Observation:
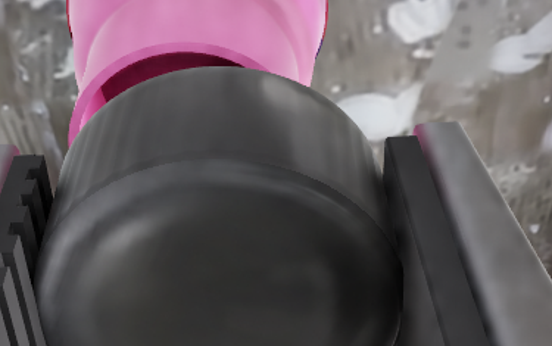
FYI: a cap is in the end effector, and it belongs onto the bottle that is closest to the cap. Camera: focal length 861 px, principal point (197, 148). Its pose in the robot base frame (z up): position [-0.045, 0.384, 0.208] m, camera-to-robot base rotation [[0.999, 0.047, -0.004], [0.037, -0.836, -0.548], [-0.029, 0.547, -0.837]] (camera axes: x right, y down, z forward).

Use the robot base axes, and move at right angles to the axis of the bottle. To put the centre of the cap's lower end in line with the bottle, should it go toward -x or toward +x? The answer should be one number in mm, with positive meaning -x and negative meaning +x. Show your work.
Move to the right ≈ -4.0 mm, along [1.00, 0.01, 0.00]
Move away from the viewer ≈ -1.5 mm, along [0.01, -1.00, 0.00]
x: -4.0 × 1.0 + -1.5 × 0.01 = -4.0 mm
Answer: 4.0
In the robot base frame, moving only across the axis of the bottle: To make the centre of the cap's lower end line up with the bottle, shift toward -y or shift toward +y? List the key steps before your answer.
Move to the right ≈ -4.0 mm, along [1.00, 0.01, 0.00]
Move away from the viewer ≈ -1.5 mm, along [0.01, -1.00, 0.00]
y: -4.0 × 0.01 + -1.5 × -1.0 = 1.5 mm
Answer: +y
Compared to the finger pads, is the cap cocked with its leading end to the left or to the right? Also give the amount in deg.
0°
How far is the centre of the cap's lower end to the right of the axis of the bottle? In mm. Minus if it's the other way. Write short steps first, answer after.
Leading end at (220, 209), bottle at (187, 149)
Gap along the axis ≈ 9.3 mm
Pushed straight on, it lands at (220, 161)
Its miss has a component of 34.2 px to the right
Scale that way ≈ 8.46 px/mm
Offset = 34.2 / 8.46 = 4.0 mm
Answer: 4.0
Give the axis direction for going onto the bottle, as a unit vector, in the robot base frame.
[0.00, 0.00, -1.00]
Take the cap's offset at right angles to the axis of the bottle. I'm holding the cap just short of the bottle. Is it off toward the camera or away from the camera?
It's off away from the camera.
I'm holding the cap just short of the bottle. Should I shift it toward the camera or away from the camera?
I should shift it toward the camera.
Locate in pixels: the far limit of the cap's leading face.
(213, 327)
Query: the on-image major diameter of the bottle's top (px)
238
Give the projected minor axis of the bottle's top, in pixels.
198
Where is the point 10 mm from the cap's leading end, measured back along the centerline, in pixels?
(219, 269)
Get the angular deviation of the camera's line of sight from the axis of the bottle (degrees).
33
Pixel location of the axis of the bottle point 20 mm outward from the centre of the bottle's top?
(179, 261)
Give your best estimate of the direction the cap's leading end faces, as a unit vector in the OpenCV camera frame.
[0.03, -0.54, 0.84]
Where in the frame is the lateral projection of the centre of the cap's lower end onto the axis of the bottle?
(183, 196)
